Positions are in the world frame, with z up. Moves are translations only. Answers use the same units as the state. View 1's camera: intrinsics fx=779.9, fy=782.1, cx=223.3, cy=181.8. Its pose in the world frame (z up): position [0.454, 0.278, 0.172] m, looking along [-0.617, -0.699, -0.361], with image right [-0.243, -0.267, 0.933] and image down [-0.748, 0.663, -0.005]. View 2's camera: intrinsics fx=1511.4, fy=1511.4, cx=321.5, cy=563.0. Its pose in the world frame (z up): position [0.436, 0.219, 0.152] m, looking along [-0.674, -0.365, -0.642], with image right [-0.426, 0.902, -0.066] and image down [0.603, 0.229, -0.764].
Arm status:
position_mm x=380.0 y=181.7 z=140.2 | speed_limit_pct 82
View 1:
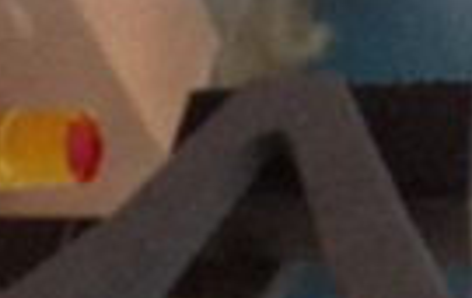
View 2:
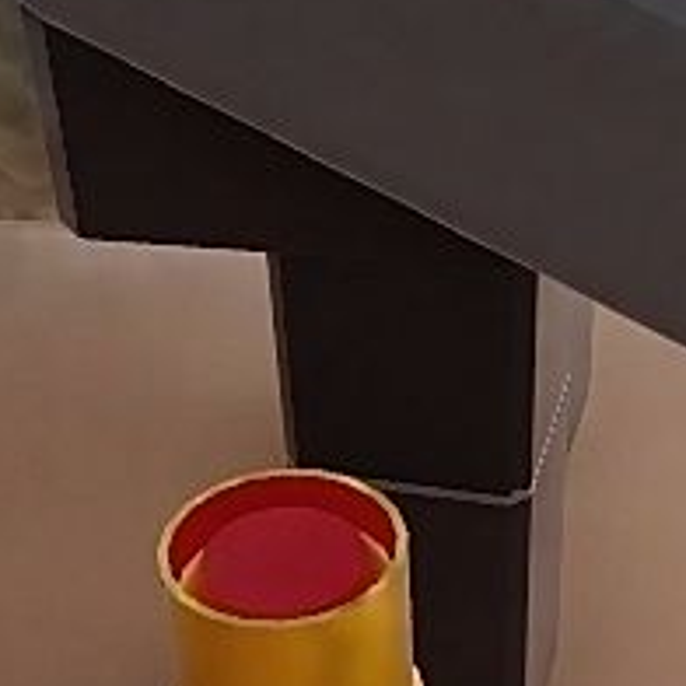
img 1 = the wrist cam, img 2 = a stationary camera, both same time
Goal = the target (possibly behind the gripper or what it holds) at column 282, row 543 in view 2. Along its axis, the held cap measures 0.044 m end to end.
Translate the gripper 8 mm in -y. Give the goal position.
x=380.0 y=173.7 z=140.2
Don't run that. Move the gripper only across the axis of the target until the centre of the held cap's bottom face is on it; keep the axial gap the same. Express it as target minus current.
x=3.6 y=-3.4 z=0.0
